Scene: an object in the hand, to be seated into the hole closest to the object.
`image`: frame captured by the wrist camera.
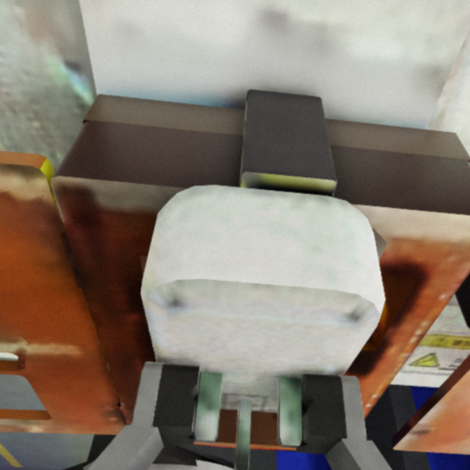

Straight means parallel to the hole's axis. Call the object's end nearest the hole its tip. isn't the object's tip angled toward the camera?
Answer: yes
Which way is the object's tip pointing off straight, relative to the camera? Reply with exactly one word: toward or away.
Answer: toward
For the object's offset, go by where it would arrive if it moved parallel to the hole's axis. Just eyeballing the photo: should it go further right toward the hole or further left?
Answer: It should go further right.
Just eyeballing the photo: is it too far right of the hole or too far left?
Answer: It's too far left.
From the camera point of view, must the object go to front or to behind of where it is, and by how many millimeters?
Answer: To behind, 24 mm
